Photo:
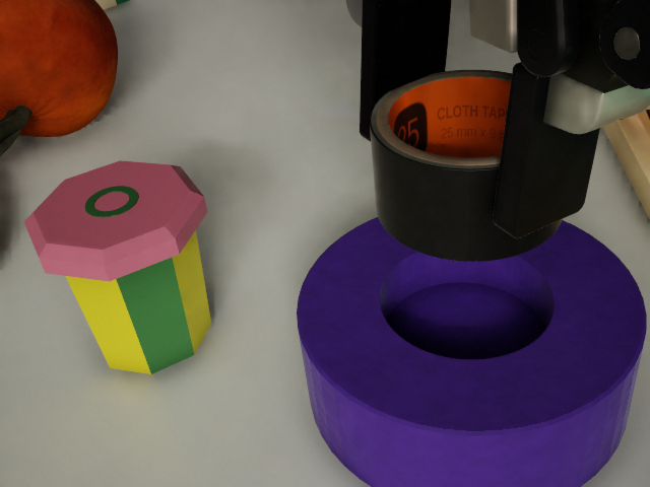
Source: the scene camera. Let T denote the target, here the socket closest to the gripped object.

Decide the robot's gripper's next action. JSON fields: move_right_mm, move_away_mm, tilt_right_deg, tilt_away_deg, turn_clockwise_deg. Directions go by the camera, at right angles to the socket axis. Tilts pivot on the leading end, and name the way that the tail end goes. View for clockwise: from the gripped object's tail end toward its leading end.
{"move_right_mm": -0.4, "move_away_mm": 0.2, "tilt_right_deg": 0, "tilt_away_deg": 1, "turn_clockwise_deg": 0}
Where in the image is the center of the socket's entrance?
x=465, y=296
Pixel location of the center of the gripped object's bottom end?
x=467, y=203
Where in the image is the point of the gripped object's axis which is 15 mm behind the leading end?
x=468, y=153
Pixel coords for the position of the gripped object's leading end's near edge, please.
x=467, y=264
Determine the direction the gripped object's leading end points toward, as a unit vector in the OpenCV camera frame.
[0.10, 0.78, 0.62]
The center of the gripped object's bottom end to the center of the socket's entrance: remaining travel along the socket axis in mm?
32 mm
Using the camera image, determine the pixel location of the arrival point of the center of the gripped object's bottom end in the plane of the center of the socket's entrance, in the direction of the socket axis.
x=466, y=297
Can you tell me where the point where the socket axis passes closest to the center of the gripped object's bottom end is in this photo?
x=466, y=203
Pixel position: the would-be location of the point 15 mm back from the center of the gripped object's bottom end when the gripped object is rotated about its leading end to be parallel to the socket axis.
x=468, y=152
